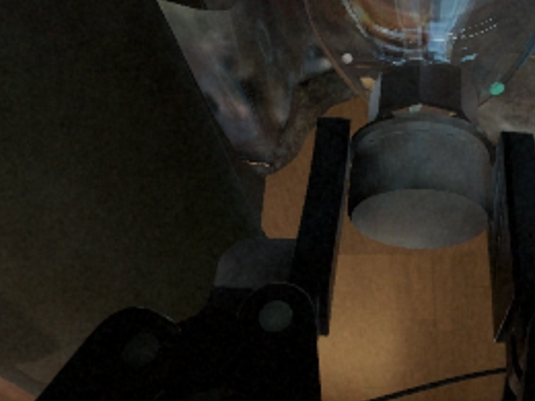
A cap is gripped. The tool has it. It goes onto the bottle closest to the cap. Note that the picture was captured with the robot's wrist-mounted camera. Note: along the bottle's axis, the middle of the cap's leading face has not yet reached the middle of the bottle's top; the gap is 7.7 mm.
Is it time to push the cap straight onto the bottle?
Not yet. Tilt the cap's rear end 4° toward the viewer, pivoting on its leading end. Move the cap 4.3 mm away from the viewer. Then guide it straight on.

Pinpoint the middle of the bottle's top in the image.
(422, 134)

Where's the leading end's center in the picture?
(422, 152)

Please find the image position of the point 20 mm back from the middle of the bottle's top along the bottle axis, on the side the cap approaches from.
(420, 214)

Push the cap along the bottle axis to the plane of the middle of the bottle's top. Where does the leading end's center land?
(423, 122)
